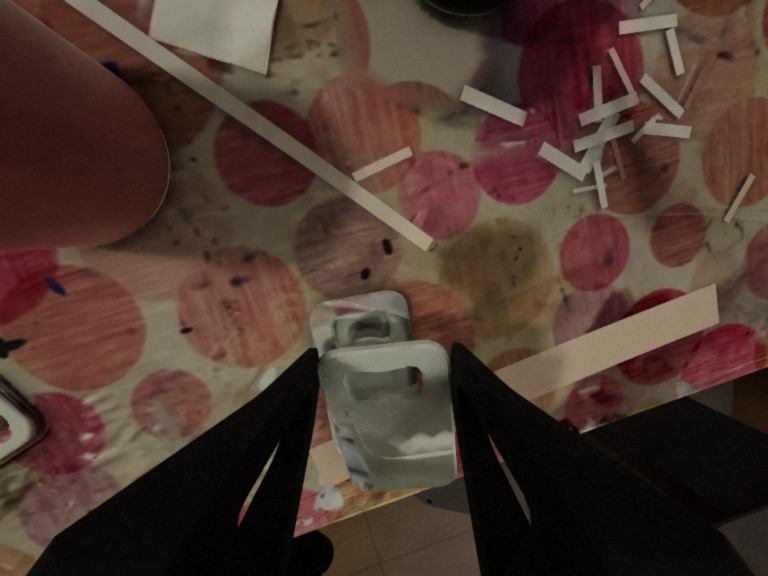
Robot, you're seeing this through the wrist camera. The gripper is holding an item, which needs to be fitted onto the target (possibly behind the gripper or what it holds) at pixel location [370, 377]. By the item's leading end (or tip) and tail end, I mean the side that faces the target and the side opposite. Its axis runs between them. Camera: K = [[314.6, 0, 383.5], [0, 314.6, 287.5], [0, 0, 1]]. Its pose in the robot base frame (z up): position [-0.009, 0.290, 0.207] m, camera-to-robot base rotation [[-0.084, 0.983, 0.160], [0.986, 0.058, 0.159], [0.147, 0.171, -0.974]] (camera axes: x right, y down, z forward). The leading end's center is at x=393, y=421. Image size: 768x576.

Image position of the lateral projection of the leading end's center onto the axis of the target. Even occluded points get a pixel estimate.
x=378, y=410
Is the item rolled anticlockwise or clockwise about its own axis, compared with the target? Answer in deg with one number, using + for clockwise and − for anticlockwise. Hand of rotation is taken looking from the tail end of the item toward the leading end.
-1
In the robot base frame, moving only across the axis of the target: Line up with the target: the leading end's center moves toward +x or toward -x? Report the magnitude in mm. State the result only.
-x, 5.1 mm
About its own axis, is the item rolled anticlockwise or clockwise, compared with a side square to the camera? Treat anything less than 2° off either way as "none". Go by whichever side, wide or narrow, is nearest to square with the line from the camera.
anticlockwise
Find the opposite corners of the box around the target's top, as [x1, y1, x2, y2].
[311, 293, 424, 453]
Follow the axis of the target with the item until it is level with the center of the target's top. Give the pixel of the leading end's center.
x=383, y=386
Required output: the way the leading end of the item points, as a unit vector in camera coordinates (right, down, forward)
[0.02, -0.47, 0.88]
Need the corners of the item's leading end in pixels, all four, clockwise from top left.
x=312, y=349, x=447, y=335, x=456, y=477, x=355, y=484
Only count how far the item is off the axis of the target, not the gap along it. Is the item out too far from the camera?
Yes
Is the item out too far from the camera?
Yes
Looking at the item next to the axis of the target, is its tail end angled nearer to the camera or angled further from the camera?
further
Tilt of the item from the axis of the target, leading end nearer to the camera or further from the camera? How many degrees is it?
nearer, 16°
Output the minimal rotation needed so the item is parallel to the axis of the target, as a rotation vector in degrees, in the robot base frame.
[-8, -19, 0]
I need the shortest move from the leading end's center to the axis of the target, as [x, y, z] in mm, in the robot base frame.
[-5.1, -7.0, 0.0]
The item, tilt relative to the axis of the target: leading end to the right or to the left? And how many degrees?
right, 13°
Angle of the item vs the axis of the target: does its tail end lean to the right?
no
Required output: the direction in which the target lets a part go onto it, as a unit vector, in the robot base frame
[0.00, 0.00, -1.00]
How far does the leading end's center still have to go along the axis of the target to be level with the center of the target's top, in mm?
31.2 mm
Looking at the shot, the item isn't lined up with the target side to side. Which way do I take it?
Left
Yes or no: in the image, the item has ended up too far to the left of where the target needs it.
No
